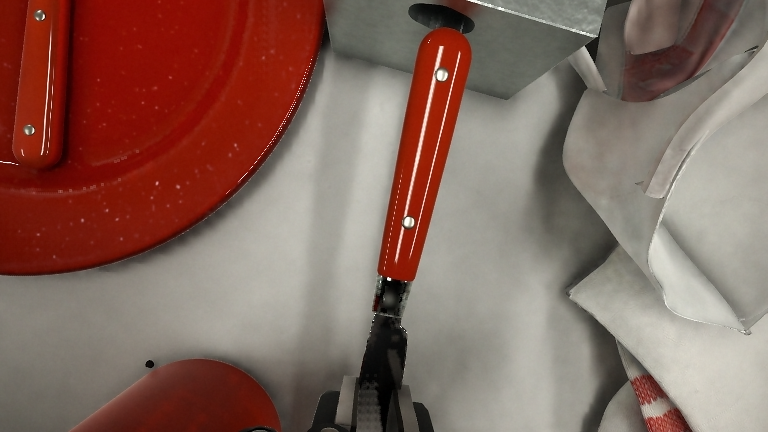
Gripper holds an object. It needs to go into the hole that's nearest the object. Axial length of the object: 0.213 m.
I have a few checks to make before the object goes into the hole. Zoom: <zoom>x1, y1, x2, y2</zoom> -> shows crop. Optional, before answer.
<zoom>310, 0, 570, 260</zoom>
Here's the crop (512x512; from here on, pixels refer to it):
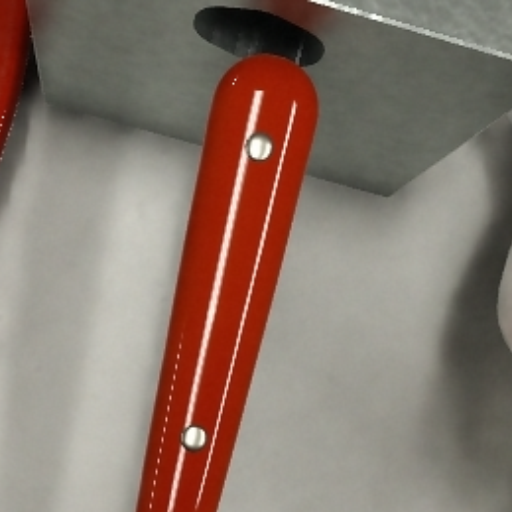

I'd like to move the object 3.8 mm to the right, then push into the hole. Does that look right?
Not yet. That move goes the wrong way. Swing the object's rear end 5° nearer to the camera, pivoting on its leading end. Shift the object 3.8 mm to the left. Then guide it straight in.

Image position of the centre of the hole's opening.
(258, 38)

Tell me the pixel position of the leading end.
(276, 57)

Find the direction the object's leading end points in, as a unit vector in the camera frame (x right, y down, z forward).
[0.21, -0.97, -0.10]

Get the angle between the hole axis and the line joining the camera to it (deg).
63°

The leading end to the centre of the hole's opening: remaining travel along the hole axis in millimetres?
2.5 mm

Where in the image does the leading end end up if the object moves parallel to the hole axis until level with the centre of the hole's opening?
(280, 43)
